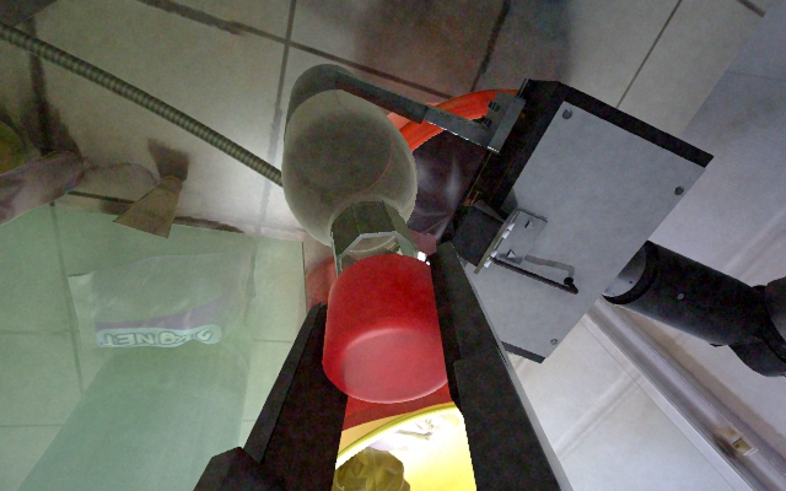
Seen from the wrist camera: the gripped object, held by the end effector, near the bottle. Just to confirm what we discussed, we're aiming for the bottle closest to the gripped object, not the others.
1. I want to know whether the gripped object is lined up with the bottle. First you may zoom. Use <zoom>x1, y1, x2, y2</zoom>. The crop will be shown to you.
<zoom>290, 200, 500, 410</zoom>
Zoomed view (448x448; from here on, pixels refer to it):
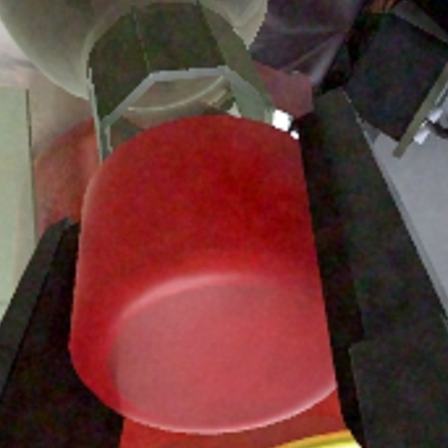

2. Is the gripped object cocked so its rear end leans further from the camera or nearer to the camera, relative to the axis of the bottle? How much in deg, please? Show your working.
If it were straight, the gripped object would be seen about 43° from end-on
It's seen about 44° from end-on
Its rear end leans 44 - 43 = 1° further from the camera, so its leading end points nearer to the camera
=> Further, 1 deg

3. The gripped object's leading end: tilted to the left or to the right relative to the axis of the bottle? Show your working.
Leading end at (208, 204)
20 mm back along its center line: (221, 336)
If it were straight, that would be at (247, 327)
The difference has a component of 28.2 px to the left
At about 9.49 px/mm, that's 28.2 / 9.49 = 3.0 mm
Its rear end leans asin(3.0 / 20) = 9° that way, so its leading end points to the right
=> Right

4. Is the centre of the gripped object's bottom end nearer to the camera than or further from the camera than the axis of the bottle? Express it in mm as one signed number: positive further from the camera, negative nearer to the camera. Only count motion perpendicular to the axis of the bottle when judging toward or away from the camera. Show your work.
Leading end at (208, 204), bottle at (188, 144)
Gap along the axis ≈ 11.1 mm
Pushed straight on, it lands at (191, 152)
Its miss has a component of 8.7 px further from the camera
Scale that way ≈ 5.66 px/mm
Offset = 8.7 / 5.66 = 1.5 mm
=> 1.5
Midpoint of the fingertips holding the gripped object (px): (216, 211)
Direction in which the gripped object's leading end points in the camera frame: [-0.08, -0.58, 0.81]
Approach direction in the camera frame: [-0.22, -0.53, 0.82]
